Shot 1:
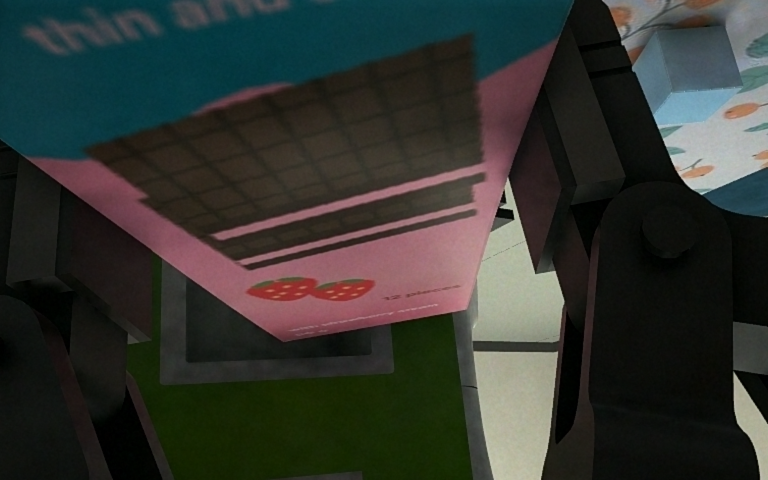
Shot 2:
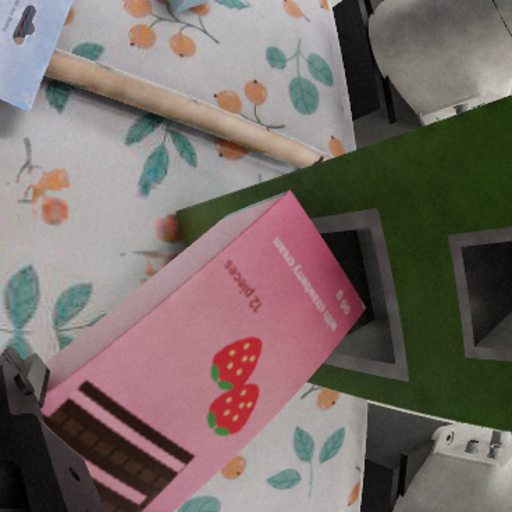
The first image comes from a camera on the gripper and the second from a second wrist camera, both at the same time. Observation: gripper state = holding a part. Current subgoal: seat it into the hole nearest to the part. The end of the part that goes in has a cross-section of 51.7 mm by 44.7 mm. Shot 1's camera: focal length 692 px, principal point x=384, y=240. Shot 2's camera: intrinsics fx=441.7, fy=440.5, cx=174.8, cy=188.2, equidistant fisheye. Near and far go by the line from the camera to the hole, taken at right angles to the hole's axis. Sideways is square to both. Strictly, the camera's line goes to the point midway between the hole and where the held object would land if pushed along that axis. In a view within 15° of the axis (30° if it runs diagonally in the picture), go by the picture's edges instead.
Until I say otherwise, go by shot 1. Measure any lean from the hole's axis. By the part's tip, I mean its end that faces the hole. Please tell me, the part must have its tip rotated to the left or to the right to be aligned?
To the left.

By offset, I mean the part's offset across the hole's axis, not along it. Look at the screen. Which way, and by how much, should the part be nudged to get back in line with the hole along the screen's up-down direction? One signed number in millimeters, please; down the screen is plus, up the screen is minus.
+7 mm

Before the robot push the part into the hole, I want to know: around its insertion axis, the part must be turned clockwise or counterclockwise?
Clockwise

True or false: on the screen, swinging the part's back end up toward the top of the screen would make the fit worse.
False

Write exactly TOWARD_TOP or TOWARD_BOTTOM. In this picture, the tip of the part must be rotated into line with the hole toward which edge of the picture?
TOWARD_BOTTOM

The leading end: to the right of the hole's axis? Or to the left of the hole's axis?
right

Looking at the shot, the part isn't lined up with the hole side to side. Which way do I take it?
Left

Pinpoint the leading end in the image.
x=363, y=248

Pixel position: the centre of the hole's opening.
x=280, y=280

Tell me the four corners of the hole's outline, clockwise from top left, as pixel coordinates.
x=185, y=204, x=360, y=210, x=373, y=355, x=185, y=362

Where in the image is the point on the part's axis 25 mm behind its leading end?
x=355, y=221

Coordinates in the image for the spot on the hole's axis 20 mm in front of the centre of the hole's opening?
x=294, y=259

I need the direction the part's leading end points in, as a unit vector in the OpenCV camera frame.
[0.05, 0.27, 0.96]

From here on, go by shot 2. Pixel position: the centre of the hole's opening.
x=342, y=296

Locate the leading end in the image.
x=293, y=257

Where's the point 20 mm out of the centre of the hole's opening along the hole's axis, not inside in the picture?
x=304, y=314

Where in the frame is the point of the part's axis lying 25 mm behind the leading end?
x=250, y=299

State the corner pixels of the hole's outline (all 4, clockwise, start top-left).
x=293, y=237, x=370, y=226, x=395, y=364, x=318, y=350

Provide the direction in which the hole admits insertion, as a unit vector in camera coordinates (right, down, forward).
[0.90, -0.19, 0.40]

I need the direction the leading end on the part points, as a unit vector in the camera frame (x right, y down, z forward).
[0.73, -0.52, 0.44]

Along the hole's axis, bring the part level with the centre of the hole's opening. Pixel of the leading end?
x=323, y=246

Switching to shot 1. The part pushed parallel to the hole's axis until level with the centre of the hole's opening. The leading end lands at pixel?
x=348, y=265

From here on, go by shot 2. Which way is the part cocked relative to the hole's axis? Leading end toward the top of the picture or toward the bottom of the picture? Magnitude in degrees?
22° up

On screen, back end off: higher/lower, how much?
Lower, 22°
